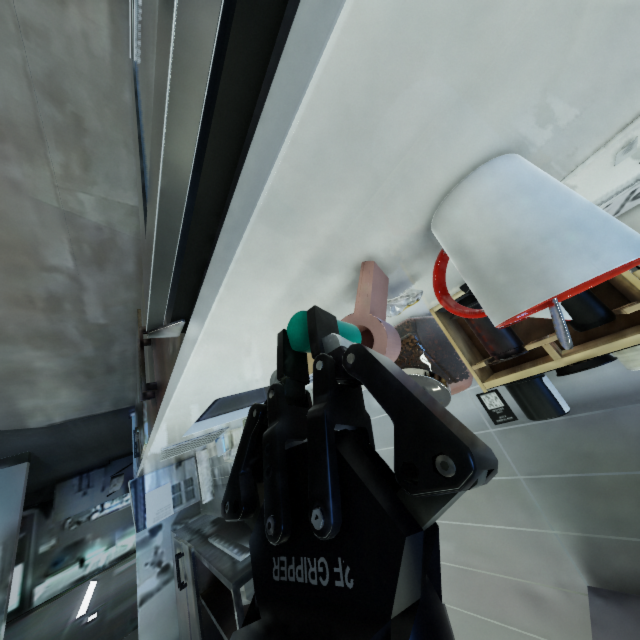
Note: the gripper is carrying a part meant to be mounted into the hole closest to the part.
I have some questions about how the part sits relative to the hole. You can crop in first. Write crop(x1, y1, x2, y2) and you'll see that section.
crop(280, 260, 410, 390)
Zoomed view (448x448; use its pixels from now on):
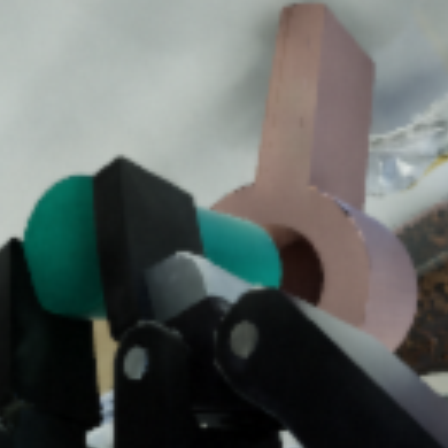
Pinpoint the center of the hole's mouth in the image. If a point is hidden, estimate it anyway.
[268, 278]
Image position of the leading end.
[233, 273]
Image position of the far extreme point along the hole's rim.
[219, 269]
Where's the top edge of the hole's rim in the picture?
[278, 223]
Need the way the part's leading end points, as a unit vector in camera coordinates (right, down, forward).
[0.62, 0.16, 0.76]
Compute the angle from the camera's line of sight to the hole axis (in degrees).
22°
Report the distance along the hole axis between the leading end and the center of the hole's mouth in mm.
Can't tell exactly from this far: about 20 to 42 mm. A closer look would help.
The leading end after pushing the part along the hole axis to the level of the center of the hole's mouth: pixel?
[269, 280]
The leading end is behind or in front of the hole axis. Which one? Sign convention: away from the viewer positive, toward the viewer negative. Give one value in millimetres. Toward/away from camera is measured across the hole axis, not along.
-0.4
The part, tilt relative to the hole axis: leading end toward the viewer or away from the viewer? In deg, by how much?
toward, 7°
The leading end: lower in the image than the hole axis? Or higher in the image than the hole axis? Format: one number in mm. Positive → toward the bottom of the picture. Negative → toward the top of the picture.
0.4
